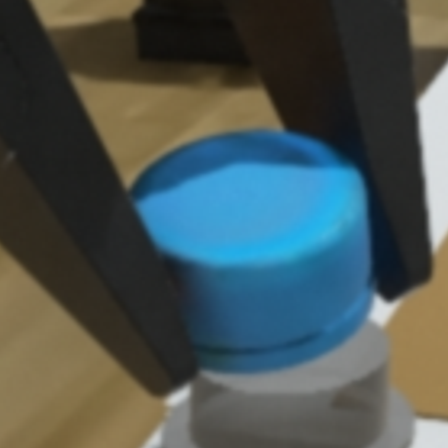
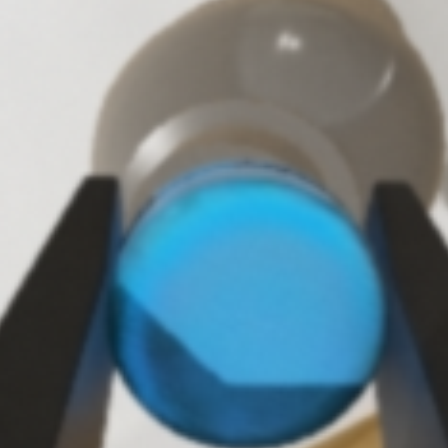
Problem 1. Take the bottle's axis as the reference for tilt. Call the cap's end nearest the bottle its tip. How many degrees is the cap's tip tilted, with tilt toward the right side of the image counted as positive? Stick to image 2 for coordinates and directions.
-5°

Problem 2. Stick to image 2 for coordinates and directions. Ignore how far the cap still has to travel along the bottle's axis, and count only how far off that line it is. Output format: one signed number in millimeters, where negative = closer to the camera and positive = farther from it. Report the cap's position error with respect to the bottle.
3

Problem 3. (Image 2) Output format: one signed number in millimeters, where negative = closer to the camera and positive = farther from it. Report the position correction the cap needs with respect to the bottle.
-3

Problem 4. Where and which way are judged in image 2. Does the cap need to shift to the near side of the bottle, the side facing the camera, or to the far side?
near

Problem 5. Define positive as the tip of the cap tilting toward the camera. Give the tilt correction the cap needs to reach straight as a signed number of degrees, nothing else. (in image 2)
11

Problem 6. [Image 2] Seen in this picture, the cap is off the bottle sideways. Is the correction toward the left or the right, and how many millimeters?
Toward the left, 4 mm
